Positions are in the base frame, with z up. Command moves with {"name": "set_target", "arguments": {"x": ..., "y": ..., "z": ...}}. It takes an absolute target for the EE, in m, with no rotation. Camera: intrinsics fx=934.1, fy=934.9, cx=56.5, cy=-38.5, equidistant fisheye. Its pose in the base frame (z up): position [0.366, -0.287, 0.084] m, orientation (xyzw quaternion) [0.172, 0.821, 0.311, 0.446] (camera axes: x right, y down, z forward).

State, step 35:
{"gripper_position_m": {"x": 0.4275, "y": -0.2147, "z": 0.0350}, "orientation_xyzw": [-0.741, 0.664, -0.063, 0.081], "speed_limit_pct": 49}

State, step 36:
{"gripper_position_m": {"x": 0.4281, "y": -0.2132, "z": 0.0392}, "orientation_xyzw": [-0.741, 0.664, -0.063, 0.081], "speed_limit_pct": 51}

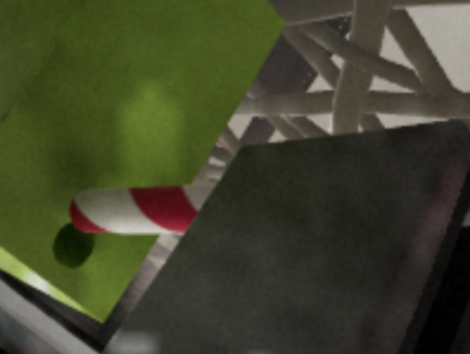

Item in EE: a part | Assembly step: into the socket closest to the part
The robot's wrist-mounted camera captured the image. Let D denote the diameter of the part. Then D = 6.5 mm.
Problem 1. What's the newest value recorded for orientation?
[-0.741, 0.664, -0.063, 0.081]
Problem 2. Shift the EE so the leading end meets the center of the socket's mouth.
{"name": "set_target", "arguments": {"x": 0.4298, "y": -0.2098, "z": 0.0438}}
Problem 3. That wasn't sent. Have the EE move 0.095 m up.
{"name": "set_target", "arguments": {"x": 0.4281, "y": -0.2132, "z": 0.1342}}
